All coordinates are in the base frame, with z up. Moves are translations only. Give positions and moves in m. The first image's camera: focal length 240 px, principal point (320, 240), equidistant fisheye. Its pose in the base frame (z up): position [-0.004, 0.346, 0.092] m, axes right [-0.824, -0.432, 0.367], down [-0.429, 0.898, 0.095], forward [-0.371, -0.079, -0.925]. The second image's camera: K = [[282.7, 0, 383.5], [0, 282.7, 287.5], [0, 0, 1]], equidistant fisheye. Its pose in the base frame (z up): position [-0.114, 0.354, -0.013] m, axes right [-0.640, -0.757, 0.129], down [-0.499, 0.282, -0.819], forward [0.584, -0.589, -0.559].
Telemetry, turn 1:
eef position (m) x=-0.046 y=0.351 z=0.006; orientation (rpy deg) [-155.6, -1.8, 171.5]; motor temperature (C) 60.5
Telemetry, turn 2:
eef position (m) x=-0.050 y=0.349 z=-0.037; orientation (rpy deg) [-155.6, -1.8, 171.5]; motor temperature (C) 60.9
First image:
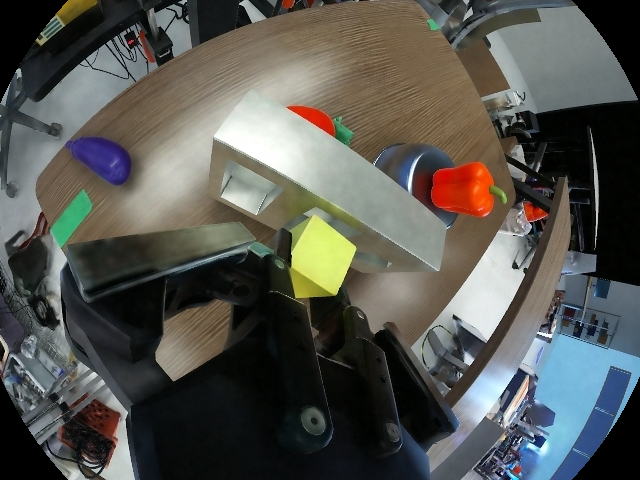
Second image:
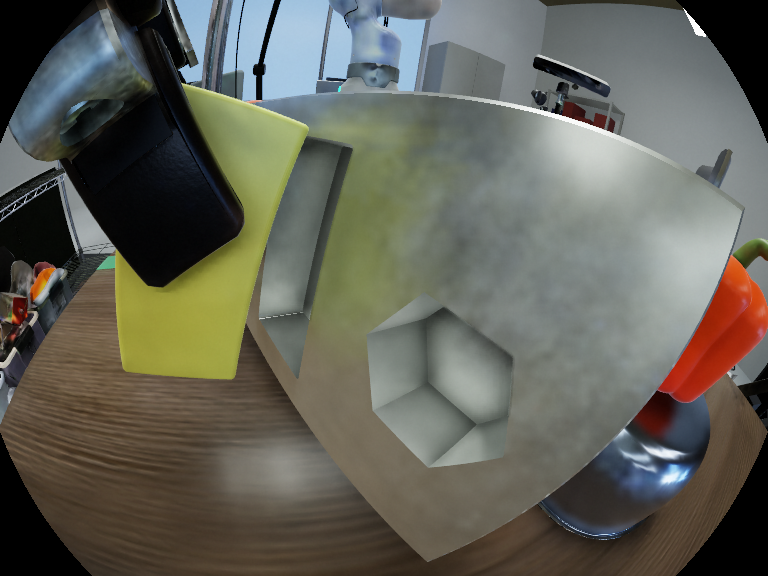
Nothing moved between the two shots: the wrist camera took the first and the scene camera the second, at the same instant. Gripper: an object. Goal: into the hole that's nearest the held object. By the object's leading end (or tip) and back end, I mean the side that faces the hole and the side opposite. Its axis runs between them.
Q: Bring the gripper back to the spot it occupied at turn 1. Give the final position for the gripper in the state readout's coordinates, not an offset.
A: x=-0.046 y=0.351 z=0.006
